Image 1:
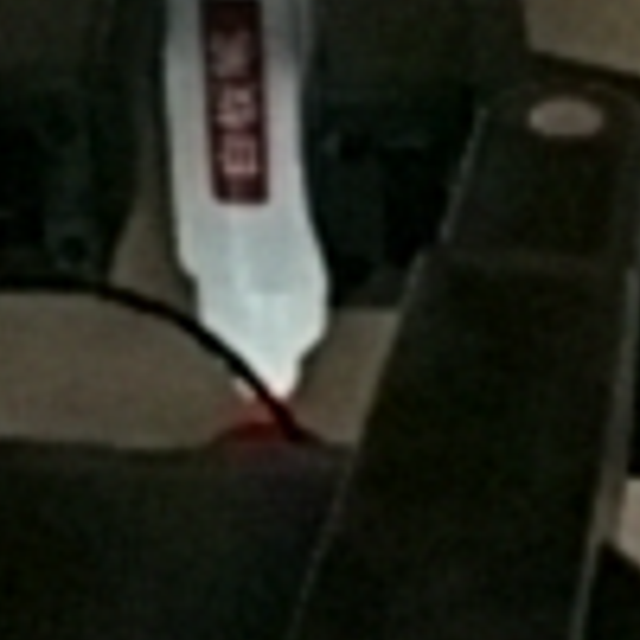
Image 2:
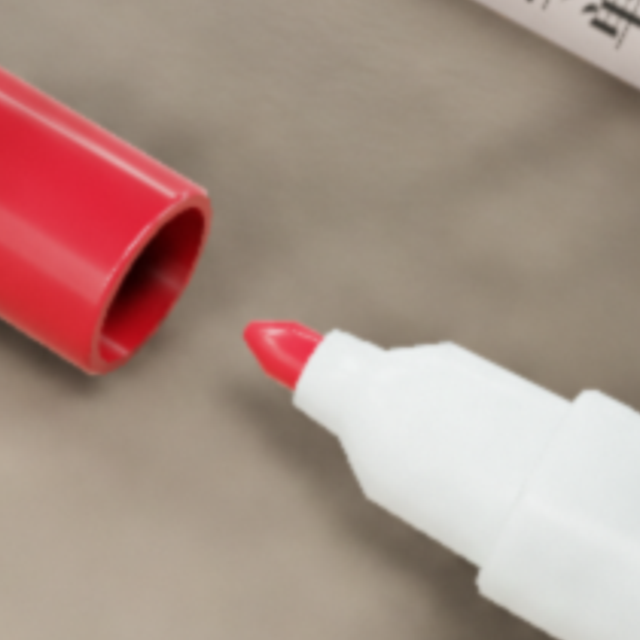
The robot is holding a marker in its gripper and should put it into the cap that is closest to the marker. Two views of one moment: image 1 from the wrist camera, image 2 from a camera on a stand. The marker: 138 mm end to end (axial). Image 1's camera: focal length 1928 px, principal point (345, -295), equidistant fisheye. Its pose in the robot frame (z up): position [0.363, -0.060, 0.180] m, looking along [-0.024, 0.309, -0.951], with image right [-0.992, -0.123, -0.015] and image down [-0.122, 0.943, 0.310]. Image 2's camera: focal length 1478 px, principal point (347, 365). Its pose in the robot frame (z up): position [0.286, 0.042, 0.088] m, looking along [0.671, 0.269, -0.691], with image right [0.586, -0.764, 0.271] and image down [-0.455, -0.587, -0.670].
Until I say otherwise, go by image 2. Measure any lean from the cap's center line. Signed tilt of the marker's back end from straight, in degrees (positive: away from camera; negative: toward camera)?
-3°
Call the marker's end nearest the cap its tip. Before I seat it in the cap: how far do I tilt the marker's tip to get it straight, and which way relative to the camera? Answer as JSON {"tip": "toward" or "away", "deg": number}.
{"tip": "toward", "deg": 3}
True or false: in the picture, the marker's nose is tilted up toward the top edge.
False
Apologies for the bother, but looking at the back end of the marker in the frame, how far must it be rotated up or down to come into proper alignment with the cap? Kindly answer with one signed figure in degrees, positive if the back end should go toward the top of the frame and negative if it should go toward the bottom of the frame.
-2°
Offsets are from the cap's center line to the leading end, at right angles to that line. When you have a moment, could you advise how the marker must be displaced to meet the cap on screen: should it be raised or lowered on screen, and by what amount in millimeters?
Lowered, 0.9 mm
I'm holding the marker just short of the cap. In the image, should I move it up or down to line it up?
down
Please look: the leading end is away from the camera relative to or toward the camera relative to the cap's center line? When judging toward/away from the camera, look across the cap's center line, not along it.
toward
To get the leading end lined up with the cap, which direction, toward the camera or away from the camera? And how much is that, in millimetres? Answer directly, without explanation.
away, 2.0 mm
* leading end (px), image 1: (267, 416)
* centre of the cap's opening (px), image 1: (265, 464)
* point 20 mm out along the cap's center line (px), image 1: (257, 326)
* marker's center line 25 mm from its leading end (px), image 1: (259, 242)
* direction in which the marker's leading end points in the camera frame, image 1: [0.01, 0.93, 0.37]
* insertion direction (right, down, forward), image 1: [0.02, 0.95, 0.31]
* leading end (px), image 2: (248, 330)
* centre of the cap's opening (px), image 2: (152, 285)
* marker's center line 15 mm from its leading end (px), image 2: (421, 426)
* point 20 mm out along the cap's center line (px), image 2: (371, 420)
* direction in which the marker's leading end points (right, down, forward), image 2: [-0.85, -0.47, 0.22]
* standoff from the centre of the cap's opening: 8.8 mm
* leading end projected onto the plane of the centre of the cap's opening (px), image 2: (152, 270)
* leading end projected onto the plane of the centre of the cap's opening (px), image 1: (271, 475)
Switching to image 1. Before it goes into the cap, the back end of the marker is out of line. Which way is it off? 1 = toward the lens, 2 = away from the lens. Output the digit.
1
